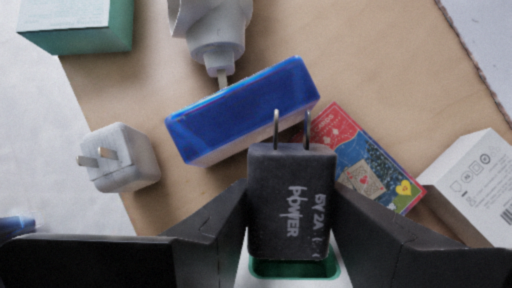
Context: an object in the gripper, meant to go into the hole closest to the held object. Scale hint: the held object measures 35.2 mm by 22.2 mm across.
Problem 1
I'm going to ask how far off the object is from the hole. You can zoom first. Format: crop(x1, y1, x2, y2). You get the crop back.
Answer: crop(150, 48, 390, 288)
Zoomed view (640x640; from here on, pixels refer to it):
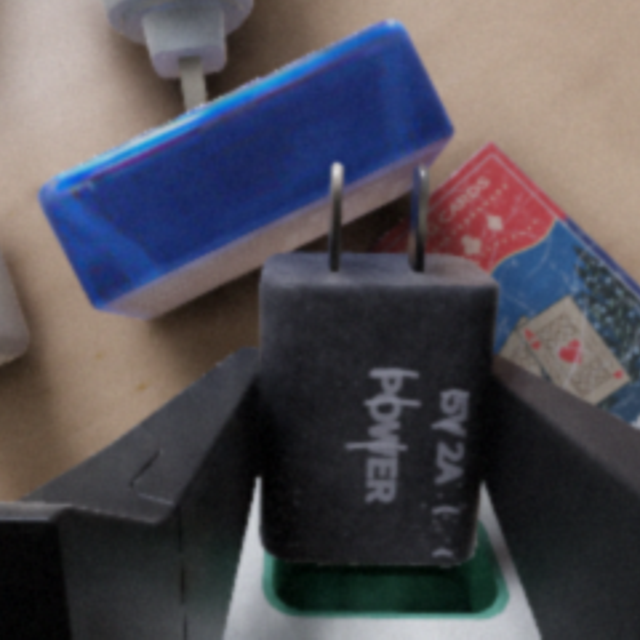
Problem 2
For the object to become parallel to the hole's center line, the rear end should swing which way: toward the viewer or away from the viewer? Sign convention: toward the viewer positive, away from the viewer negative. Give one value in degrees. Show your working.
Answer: Leading end at (362, 524)
50 mm back along its center line: (375, 239)
If it were straight, that would be at (372, 247)
The difference has a component of 9.3 px away from the viewer
At about 1.95 px/mm, that's 9.3 / 1.95 = 4.8 mm
Its rear end leans asin(4.8 / 50) = 6° that way, so its leading end points toward the viewer
Answer: 6
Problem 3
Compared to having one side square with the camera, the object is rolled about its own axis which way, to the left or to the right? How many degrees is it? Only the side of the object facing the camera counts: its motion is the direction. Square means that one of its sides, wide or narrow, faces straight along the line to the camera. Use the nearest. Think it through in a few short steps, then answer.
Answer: Across its leading end, its midline runs from (260, 522) to (465, 526)
Square to the camera, that would run from (262, 513) to (467, 535)
So it's rolled about 8° to the right
Answer: 8 degrees right
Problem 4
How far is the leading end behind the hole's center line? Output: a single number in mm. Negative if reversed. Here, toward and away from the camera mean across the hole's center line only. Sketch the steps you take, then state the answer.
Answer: Leading end at (362, 524), hole at (379, 554)
Gap along the axis ≈ 5.3 mm
Pushed straight in, it lands at (361, 548)
Its miss has a component of 3.9 px away from the viewer
Scale that way ≈ 4.31 px/mm
Offset = 3.9 / 4.31 = 0.9 mm
Answer: 0.9
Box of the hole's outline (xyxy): [271, 506, 497, 613]
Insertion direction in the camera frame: [0.01, 0.95, 0.31]
